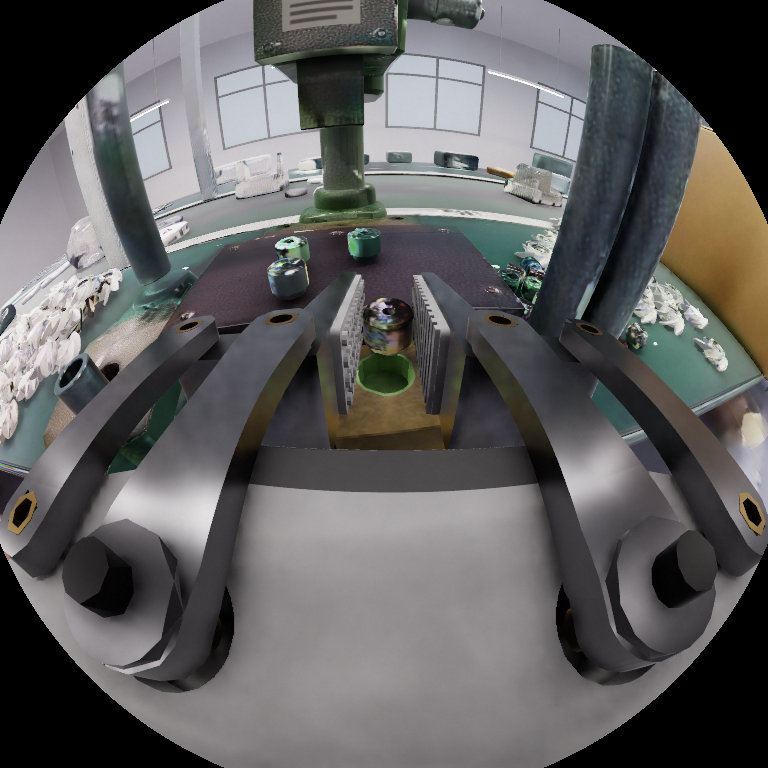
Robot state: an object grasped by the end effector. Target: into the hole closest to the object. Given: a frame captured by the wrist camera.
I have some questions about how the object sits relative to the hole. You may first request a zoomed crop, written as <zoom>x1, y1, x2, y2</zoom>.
<zoom>320, 290, 460, 430</zoom>
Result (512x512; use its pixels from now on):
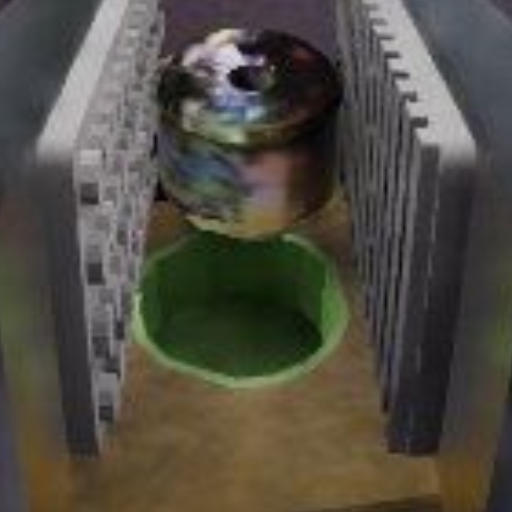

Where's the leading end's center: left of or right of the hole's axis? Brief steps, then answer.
Leading end at (248, 201), hole at (239, 299)
Gap along the axis ≈ 4.2 mm
Pushed straight in, it lands at (248, 229)
Its miss has a component of 8.5 px right
Scale that way ≈ 9.32 px/mm
Offset = 8.5 / 9.32 = 0.9 mm
Answer: right

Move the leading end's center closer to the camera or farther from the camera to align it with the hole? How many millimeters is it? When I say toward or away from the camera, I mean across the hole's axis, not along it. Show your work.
Leading end at (248, 201), hole at (239, 299)
Gap along the axis ≈ 4.2 mm
Pushed straight in, it lands at (248, 229)
Its miss has a component of 70.0 px farther from the camera
Scale that way ≈ 6.64 px/mm
Offset = 70.0 / 6.64 = 10.5 mm
Answer: closer, 10.5 mm

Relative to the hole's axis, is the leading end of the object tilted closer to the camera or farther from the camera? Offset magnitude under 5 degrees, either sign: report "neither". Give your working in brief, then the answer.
Leading end at (248, 201)
10 mm back along its center line: (249, 129)
If it were straight, that would be at (250, 128)
The difference has a component of 1.1 px closer to the camera
At about 6.06 px/mm, that's 1.1 / 6.06 = 0.2 mm
Its upper end leans asin(0.2 / 10) = 1° that way, so its leading end points farther from the camera
Answer: neither
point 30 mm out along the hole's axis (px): (241, 59)
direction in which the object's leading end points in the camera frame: [0.00, 0.63, 0.78]
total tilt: 1 degree
